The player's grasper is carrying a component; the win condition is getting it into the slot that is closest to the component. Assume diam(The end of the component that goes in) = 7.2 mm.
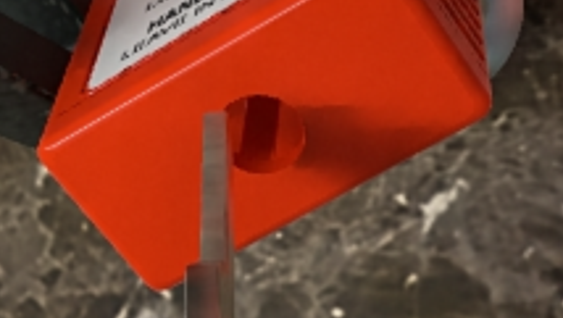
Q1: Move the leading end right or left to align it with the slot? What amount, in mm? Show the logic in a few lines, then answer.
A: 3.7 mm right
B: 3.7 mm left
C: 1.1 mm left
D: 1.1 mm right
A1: Leading end at (218, 132), slot at (259, 134)
Gap along the axis ≈ 3.5 mm
Pushed straight in, it lands at (222, 113)
Its miss has a component of 40.4 px left
Scale that way ≈ 10.92 px/mm
Offset = 40.4 / 10.92 = 3.7 mm
Final answer: A
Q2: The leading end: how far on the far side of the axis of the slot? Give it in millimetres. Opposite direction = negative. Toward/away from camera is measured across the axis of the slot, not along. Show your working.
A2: Leading end at (218, 132), slot at (259, 134)
Gap along the axis ≈ 3.5 mm
Pushed straight in, it lands at (222, 113)
Its miss has a component of 15.6 px toward the camera
Scale that way ≈ 9.5 px/mm
Offset = 15.6 / 9.5 = 1.6 mm
Final answer: -1.6
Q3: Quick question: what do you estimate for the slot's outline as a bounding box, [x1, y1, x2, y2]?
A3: [215, 94, 305, 173]
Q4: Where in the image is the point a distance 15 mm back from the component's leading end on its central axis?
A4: (218, 221)
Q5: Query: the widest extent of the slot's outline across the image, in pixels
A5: 91
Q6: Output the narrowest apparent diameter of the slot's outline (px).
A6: 79
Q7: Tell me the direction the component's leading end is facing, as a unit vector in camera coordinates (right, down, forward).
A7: [-0.03, -0.52, 0.86]
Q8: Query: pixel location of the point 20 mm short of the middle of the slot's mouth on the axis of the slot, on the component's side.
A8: (244, 256)
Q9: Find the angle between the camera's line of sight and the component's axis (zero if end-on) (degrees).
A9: 29
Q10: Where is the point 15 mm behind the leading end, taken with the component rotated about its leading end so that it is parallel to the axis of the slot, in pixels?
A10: (203, 222)
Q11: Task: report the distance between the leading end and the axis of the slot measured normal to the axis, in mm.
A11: 4.0
